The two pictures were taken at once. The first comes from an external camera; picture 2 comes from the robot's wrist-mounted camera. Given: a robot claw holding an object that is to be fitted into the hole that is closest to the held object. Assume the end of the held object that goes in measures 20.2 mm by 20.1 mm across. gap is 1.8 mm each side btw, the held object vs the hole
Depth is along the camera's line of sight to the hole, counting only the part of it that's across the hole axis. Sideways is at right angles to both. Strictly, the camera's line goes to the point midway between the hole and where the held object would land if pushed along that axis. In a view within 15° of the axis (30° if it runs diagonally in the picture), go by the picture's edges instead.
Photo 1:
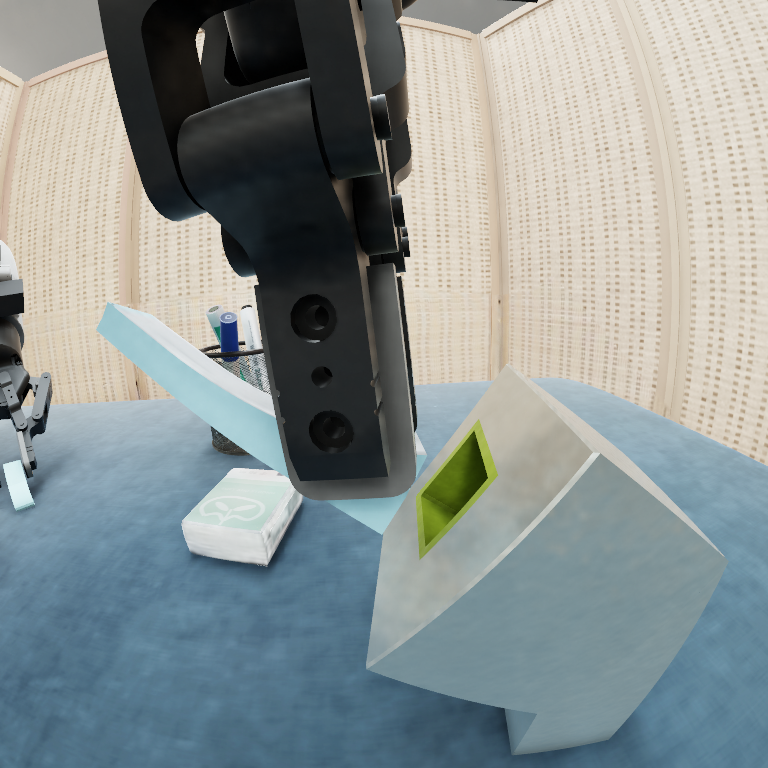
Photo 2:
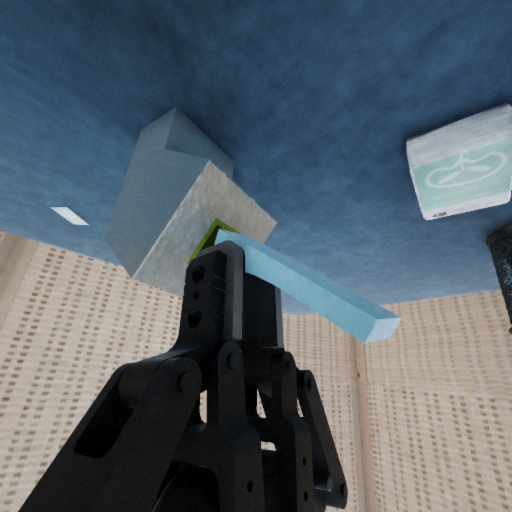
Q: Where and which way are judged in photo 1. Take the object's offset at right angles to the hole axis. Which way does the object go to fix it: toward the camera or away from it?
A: Away from the camera, 5 mm.
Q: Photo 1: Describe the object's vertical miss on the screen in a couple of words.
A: Too far down
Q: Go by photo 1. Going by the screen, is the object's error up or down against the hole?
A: The error is down on the screen.
